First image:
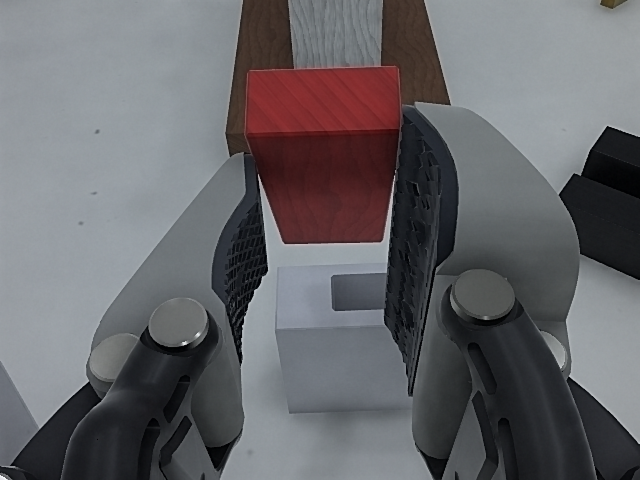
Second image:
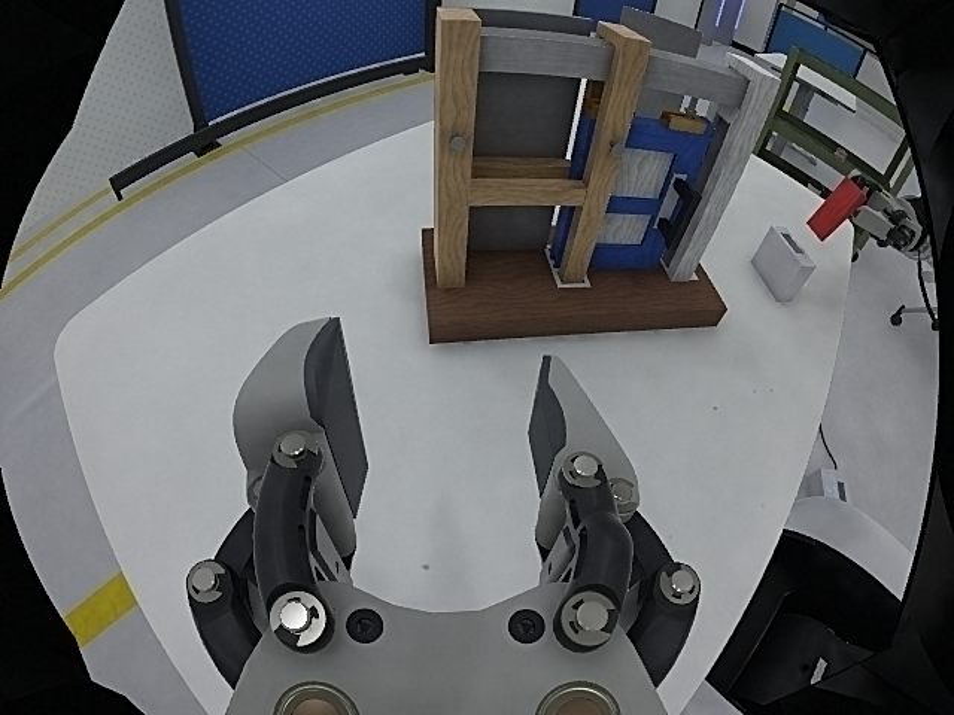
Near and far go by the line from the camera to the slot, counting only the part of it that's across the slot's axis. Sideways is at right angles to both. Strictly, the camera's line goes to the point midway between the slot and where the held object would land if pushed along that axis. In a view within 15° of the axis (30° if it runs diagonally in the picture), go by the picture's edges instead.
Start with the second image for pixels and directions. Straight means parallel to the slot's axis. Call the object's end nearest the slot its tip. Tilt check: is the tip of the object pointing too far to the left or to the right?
left

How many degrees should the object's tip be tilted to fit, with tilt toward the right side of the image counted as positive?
12°

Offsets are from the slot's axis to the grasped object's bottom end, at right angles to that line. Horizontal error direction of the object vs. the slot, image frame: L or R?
R

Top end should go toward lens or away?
toward

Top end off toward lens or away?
away

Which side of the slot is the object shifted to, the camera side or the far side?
The camera side, 6.8 mm.
